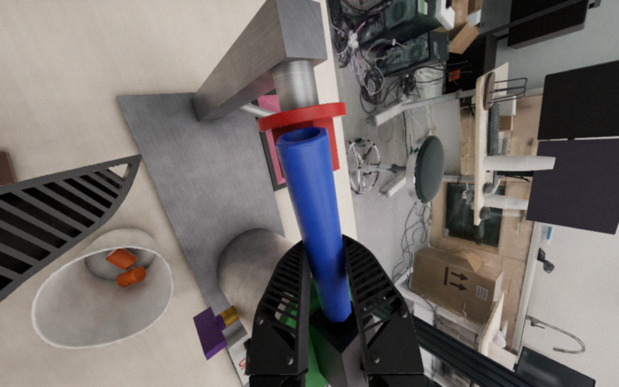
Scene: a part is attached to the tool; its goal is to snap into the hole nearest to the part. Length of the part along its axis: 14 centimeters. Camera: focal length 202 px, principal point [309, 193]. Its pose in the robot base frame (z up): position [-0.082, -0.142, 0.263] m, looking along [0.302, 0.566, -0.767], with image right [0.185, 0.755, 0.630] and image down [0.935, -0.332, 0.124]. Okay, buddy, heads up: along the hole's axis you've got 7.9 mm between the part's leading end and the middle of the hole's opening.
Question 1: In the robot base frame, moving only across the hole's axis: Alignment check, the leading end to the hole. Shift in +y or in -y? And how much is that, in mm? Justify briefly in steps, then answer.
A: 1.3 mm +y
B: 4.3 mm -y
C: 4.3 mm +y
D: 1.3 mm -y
Move right ≈ 0.2 mm, along [0.00, 0.78, 0.62]
Move away from the camera ≈ -2.4 mm, along [-0.01, 0.62, -0.78]
y: 0.2 × 0.78 + -2.4 × 0.62 = -1.3 mm
So: D
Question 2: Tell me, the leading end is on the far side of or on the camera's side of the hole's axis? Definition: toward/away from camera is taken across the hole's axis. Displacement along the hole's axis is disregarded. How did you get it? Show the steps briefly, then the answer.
Leading end at [337, 307], hole at [339, 317]
Gap along the axis ≈ 7.9 mm
Pushed straight in, it lands at [338, 315]
Its miss has a component of 2.7 px away from the camera
Scale that way ≈ 1.13 px/mm
Offset = 2.7 / 1.13 = 2.4 mm
So: Far side
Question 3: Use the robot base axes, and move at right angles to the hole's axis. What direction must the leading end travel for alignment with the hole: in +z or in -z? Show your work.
Move right ≈ 0.2 mm, along [0.00, 0.78, 0.62]
Move away from the camera ≈ -2.4 mm, along [-0.01, 0.62, -0.78]
z: 0.2 × 0.62 + -2.4 × -0.78 = 2.0 mm
So: +z
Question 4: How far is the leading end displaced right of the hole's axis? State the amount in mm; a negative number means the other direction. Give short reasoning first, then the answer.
Leading end at [337, 307], hole at [339, 317]
Gap along the axis ≈ 7.9 mm
Pushed straight in, it lands at [338, 315]
Its miss has a component of 0.3 px left
Scale that way ≈ 1.25 px/mm
Offset = 0.3 / 1.25 = 0.2 mm
So: -0.2
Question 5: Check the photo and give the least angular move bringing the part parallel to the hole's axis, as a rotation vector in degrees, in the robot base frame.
[0, -11, -10]
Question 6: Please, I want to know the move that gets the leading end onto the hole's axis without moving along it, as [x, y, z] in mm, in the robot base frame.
[0.0, -1.3, 2.0]
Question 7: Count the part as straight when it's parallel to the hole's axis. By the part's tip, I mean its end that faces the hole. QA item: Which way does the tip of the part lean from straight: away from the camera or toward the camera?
The tip leans 15° away from the camera.
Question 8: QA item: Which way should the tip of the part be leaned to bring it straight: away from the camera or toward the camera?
The tip should be leaned 15° toward the camera.
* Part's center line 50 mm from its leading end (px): [328, 268]
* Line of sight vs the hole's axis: 40 degrees
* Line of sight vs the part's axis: 27 degrees
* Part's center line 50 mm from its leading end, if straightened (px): [327, 254]
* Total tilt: 15 degrees
